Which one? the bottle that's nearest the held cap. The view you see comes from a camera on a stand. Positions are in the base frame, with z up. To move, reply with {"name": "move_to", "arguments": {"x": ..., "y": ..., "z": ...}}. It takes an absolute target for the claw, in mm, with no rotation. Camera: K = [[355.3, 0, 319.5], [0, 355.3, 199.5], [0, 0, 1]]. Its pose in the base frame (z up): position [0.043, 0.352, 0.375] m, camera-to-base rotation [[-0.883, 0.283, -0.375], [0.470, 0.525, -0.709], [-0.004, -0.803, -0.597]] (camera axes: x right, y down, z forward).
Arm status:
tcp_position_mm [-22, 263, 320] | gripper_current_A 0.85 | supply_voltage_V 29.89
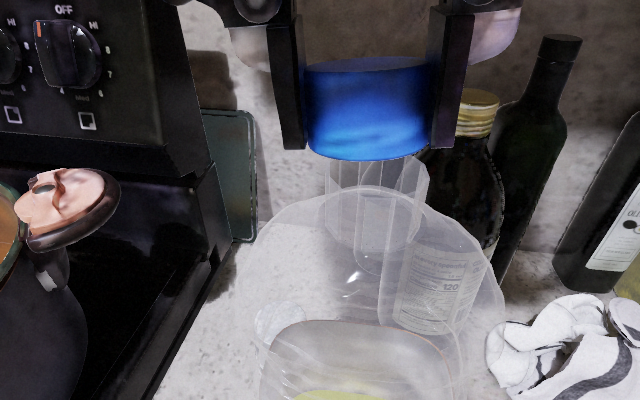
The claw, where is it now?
[-22, 263, 320]
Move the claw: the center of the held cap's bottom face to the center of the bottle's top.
{"name": "move_to", "arguments": {"x": -21, "y": 271, "z": 313}}
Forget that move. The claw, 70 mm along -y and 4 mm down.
{"name": "move_to", "arguments": {"x": -22, "y": 193, "z": 316}}
